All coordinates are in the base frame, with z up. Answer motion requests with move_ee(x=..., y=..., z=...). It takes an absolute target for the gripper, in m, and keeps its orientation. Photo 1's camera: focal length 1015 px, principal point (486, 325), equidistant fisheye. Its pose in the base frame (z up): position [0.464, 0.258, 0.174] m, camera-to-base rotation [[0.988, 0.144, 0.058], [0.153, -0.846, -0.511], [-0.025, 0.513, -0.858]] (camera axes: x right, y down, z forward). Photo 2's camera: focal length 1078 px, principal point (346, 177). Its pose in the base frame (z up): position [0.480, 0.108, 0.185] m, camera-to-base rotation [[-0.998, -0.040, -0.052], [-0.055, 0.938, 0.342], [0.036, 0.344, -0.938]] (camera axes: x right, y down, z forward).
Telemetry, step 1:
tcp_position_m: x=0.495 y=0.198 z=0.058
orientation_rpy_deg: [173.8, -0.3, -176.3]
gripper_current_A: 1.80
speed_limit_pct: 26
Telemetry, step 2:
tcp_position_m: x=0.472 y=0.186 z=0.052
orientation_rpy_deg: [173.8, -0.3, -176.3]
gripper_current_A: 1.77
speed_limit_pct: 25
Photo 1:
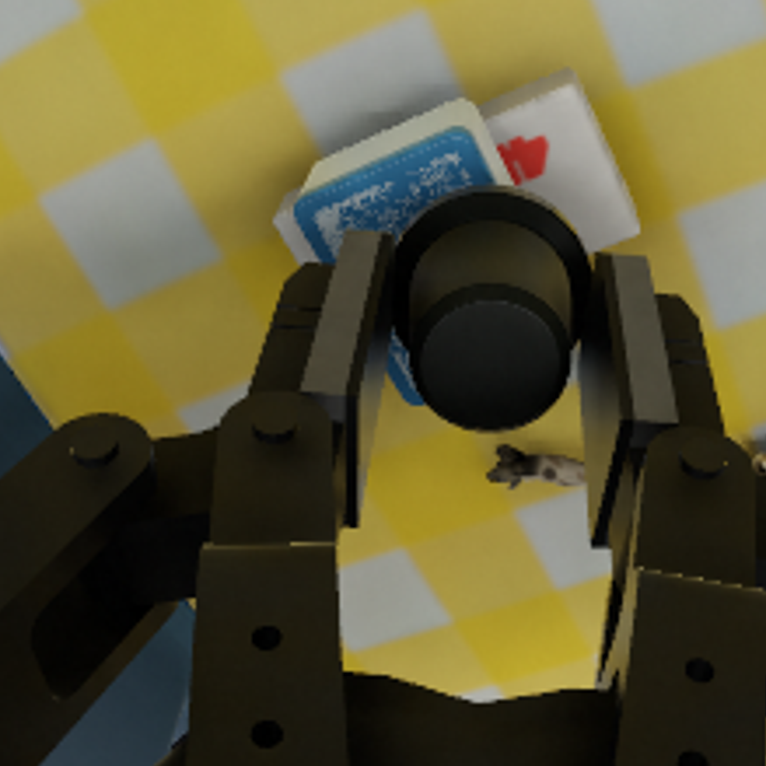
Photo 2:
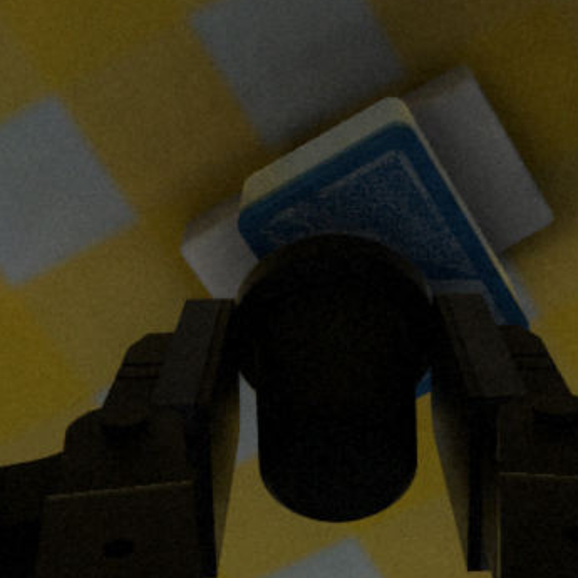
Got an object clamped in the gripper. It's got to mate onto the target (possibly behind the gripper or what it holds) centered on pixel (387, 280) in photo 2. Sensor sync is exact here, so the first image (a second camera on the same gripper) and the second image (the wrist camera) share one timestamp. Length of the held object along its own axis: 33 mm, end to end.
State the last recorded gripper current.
1.77 A
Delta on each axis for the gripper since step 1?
x=-0.023 y=-0.012 z=-0.006
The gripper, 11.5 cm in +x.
move_ee(x=0.587, y=0.186, z=0.052)
